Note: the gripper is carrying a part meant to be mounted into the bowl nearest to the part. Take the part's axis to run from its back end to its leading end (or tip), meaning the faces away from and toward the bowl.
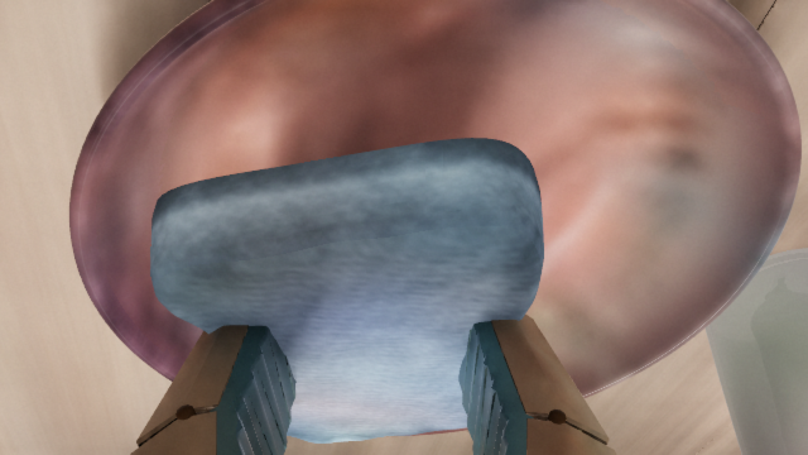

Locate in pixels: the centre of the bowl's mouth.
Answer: (441, 279)
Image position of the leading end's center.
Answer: (372, 301)
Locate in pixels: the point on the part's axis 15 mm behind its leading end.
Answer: (374, 356)
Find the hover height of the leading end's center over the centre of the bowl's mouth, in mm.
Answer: 19.0
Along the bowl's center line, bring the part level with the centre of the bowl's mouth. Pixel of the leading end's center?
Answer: (368, 247)
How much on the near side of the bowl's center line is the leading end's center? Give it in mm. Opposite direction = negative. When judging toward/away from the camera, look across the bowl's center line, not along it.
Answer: 18.6
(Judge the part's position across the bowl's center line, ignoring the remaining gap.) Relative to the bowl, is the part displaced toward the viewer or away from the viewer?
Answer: Toward the viewer
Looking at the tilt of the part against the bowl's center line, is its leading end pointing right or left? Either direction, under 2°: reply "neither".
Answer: right
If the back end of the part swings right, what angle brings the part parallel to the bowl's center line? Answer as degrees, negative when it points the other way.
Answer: 2
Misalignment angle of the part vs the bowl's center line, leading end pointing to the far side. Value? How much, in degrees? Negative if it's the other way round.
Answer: -11
